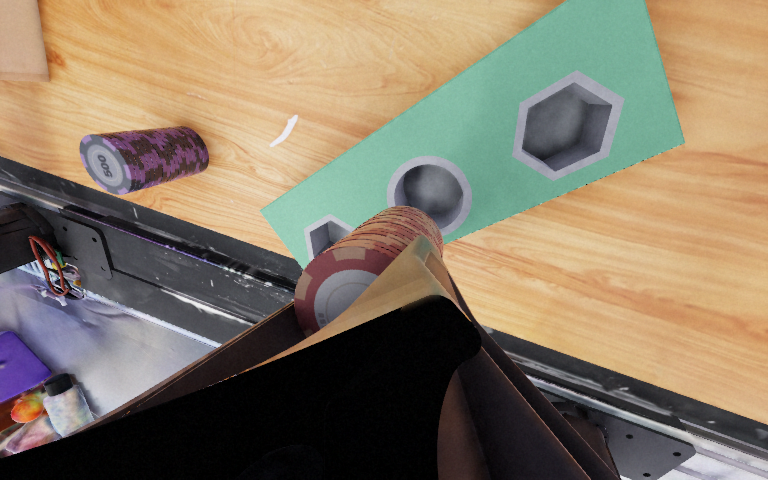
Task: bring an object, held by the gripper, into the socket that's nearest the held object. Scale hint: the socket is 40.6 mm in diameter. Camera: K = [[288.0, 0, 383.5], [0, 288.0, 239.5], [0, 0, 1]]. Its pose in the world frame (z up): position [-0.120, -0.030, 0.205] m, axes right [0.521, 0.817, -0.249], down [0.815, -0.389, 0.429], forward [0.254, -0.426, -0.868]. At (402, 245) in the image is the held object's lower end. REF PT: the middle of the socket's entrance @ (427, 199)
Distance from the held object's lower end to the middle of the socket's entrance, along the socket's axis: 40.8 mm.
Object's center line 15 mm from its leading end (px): (396, 255)
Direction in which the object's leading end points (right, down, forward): [0.24, -0.27, 0.93]
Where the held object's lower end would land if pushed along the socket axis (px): (415, 216)
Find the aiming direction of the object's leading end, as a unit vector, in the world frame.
[0.14, -0.10, -0.98]
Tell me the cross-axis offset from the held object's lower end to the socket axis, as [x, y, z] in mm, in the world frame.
[-5.8, 11.7, 0.0]
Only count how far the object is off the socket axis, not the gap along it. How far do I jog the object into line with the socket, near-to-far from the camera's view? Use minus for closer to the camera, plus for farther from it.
-12.7 mm
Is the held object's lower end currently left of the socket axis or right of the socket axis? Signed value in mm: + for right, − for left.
-3.0
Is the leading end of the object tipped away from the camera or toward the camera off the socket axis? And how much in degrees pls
Away, 10 deg
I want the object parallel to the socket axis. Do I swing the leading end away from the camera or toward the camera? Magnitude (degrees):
Toward, 10 deg
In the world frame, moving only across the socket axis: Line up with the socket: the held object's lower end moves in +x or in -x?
-x
